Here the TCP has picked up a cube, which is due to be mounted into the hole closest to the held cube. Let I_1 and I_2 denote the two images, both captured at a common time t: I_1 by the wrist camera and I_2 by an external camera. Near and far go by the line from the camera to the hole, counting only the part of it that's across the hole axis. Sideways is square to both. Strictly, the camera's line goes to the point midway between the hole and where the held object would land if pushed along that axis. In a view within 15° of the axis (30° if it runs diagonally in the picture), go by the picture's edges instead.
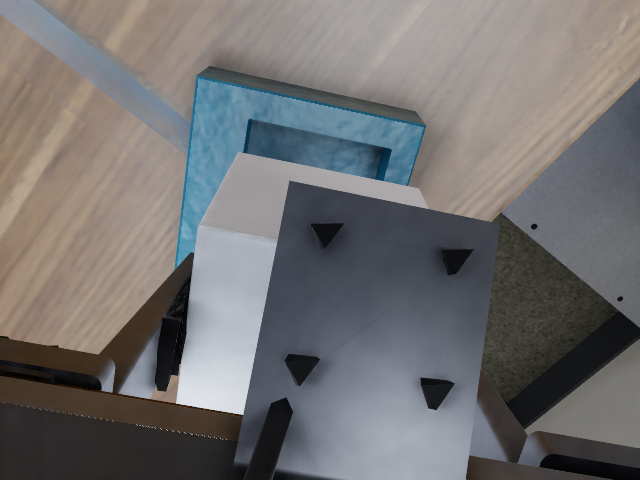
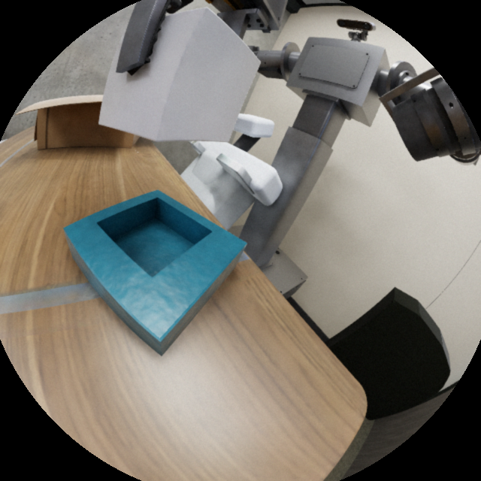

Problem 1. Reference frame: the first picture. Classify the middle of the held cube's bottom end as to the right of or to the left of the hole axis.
Right
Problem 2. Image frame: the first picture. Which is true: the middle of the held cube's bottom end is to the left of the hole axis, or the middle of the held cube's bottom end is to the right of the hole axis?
Right
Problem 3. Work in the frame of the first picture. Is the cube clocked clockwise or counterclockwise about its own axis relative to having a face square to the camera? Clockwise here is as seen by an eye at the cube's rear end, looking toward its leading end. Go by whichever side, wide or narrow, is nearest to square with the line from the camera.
Clockwise
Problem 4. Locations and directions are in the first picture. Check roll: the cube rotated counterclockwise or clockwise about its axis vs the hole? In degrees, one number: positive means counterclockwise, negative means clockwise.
0
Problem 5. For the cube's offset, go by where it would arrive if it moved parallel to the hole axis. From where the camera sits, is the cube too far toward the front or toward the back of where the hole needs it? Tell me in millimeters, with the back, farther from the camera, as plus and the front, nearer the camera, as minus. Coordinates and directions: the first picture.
-8 mm
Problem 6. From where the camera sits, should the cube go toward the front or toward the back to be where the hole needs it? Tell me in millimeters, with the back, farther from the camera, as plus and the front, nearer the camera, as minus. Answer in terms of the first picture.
+8 mm
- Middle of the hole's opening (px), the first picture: x=306, y=201
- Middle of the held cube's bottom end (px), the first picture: x=311, y=251
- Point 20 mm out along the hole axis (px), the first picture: x=305, y=216
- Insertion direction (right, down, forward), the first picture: [0.00, -0.42, 0.91]
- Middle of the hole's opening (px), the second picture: x=154, y=226
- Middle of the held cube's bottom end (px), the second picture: x=163, y=129
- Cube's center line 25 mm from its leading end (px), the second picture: x=173, y=93
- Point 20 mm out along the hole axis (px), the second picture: x=156, y=205
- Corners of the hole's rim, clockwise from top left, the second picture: x=96, y=222, x=157, y=197, x=212, y=231, x=152, y=277
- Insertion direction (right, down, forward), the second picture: [-0.35, 0.75, 0.56]
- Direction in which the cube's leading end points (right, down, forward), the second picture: [-0.34, 0.75, 0.57]
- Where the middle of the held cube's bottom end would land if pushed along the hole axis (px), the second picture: x=149, y=220
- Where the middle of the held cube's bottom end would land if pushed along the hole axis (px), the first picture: x=314, y=186
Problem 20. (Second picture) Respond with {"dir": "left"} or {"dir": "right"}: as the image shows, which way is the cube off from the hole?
{"dir": "left"}
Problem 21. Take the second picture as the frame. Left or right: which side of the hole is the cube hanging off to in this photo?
left
